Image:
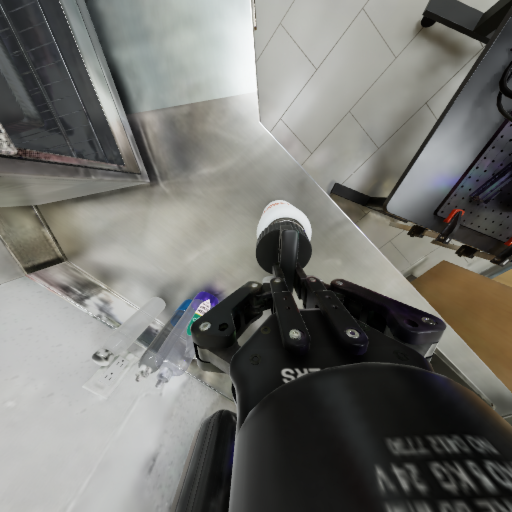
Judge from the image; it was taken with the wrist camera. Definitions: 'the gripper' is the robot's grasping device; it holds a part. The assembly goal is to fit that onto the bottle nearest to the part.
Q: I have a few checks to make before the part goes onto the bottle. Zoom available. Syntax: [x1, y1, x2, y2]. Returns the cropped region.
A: [220, 210, 330, 320]
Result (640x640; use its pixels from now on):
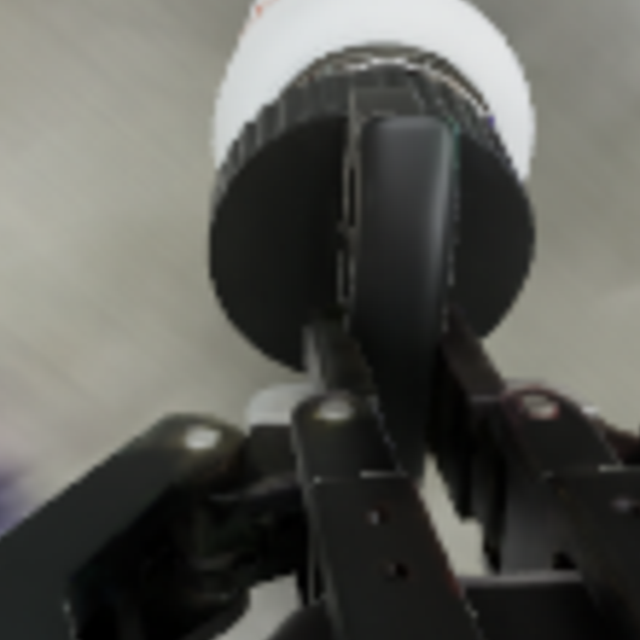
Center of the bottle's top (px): (379, 180)
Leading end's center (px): (360, 211)
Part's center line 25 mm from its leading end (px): (371, 270)
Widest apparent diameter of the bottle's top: 243 px
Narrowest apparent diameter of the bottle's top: 225 px
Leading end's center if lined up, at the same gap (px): (387, 208)
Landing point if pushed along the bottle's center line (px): (355, 184)
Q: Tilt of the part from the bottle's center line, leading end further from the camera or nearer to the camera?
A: Nearer
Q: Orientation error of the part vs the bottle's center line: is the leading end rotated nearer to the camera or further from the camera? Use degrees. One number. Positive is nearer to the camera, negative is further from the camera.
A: 10.2
